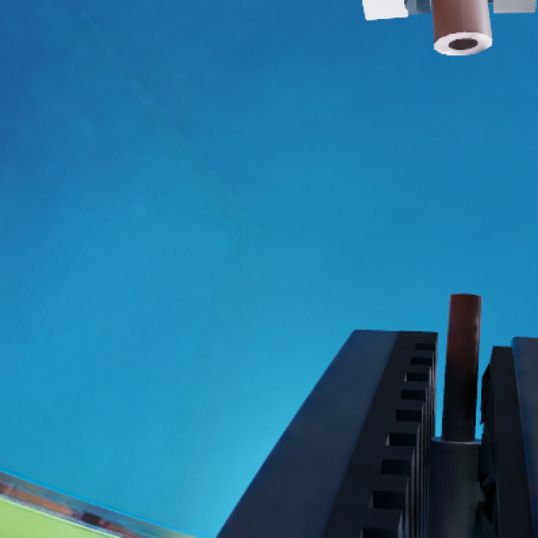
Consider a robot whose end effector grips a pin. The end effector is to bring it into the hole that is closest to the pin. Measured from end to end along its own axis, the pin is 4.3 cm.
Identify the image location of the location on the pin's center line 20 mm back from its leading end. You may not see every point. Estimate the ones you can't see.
[455, 490]
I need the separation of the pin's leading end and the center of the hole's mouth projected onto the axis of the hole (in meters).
0.0286 m
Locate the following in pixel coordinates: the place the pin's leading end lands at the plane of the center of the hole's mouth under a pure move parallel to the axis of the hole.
[455, 35]
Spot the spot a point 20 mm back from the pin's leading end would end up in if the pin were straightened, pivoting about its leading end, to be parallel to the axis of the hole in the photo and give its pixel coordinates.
[475, 490]
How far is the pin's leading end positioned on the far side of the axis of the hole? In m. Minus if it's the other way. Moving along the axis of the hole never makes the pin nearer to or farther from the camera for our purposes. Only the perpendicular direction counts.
-0.0022
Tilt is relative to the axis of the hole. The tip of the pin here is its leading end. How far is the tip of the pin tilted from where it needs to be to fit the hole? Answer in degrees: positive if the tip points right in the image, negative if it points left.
+5.8°
